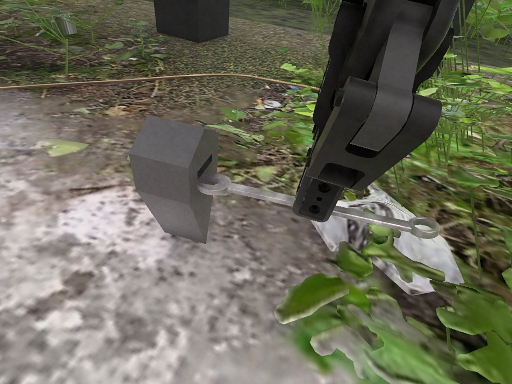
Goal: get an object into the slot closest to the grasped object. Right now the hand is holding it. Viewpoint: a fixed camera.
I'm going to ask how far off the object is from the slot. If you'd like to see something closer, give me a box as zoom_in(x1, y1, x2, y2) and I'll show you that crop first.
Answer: zoom_in(130, 90, 310, 270)
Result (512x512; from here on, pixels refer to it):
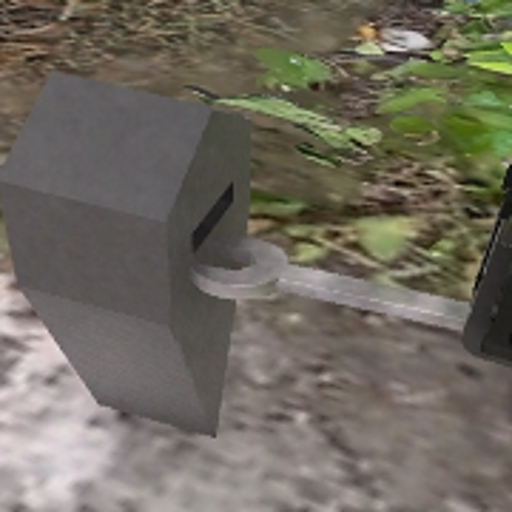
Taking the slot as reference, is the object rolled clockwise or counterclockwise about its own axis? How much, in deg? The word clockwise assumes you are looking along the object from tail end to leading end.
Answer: Clockwise, 7.8°
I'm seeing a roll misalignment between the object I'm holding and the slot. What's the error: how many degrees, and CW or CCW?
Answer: 7.8° CW
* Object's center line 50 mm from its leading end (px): (408, 304)
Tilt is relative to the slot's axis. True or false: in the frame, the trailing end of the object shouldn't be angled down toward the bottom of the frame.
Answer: False
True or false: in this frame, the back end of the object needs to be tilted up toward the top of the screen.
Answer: False
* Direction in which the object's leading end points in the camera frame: [-0.97, -0.21, 0.15]
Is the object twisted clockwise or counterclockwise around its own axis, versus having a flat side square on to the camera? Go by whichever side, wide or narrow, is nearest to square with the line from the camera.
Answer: Counterclockwise
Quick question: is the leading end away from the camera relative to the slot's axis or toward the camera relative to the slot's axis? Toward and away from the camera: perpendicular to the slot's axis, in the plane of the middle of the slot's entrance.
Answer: Toward
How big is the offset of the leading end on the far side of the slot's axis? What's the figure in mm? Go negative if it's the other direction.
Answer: -9.6
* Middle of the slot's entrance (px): (213, 216)
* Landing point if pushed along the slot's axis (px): (190, 255)
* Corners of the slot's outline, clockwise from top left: (233, 179), (233, 201), (192, 256), (191, 234)
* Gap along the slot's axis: 2.1 mm
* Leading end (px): (198, 257)
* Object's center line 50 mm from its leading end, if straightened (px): (406, 310)
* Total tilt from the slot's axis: 1.8°
